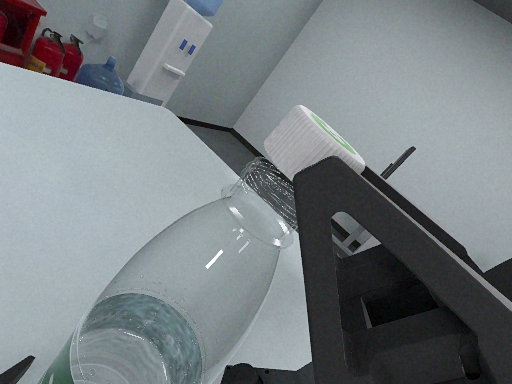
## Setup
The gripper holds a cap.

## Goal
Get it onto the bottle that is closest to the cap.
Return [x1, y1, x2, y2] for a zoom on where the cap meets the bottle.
[220, 120, 360, 260]
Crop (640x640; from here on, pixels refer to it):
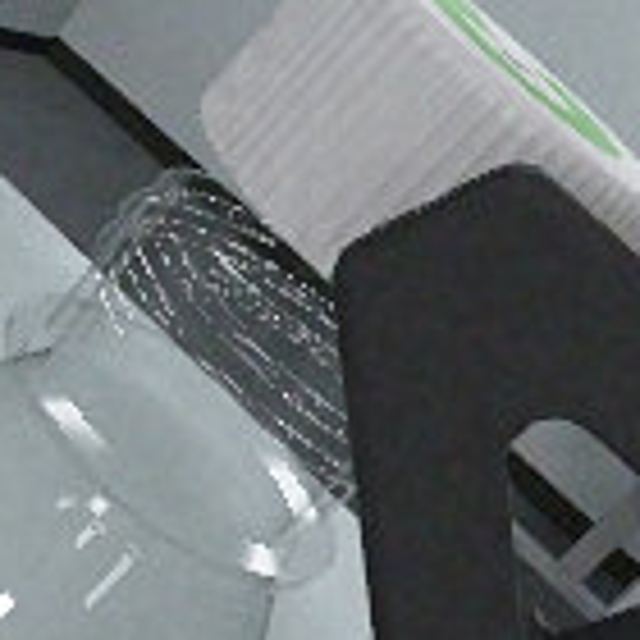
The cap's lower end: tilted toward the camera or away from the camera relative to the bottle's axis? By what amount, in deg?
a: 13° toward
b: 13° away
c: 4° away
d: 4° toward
c
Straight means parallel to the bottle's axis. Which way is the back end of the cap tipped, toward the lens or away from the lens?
Toward the lens
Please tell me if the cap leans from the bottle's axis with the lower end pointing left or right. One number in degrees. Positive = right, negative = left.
-3
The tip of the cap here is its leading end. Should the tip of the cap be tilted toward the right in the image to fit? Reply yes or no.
yes
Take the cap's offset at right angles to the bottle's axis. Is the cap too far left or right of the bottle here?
right
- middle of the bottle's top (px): (305, 277)
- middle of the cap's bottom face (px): (358, 230)
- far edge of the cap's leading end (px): (386, 196)
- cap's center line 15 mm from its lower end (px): (496, 82)
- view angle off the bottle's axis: 77°
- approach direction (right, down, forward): [-0.60, 0.74, 0.32]
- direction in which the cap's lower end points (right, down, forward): [-0.62, 0.69, 0.38]
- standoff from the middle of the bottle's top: 5.1 mm
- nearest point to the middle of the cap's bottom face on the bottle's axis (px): (348, 226)
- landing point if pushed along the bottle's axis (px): (316, 280)
